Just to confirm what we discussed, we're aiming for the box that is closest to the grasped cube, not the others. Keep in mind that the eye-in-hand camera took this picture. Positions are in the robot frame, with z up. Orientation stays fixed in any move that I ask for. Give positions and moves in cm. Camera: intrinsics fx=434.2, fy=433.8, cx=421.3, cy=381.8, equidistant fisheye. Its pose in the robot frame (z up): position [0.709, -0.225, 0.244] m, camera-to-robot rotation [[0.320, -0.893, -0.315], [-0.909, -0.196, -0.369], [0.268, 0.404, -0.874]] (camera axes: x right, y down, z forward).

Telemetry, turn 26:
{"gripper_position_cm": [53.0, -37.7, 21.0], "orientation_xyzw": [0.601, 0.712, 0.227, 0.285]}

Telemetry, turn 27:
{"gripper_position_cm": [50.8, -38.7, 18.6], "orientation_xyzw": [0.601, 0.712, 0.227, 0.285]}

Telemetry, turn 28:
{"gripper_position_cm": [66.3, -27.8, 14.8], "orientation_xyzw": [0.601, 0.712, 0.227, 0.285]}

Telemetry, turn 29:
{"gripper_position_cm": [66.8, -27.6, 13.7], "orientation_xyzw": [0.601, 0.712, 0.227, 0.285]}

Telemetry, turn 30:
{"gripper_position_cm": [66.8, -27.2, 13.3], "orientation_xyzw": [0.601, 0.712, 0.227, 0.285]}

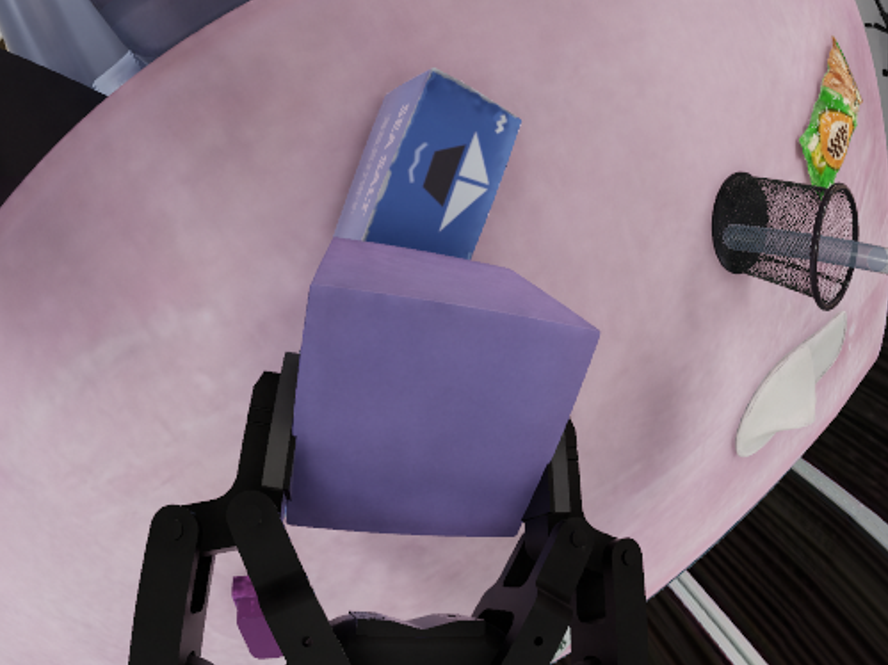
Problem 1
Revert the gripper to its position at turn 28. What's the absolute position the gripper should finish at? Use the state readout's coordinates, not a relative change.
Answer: [66.3, -27.8, 14.8]
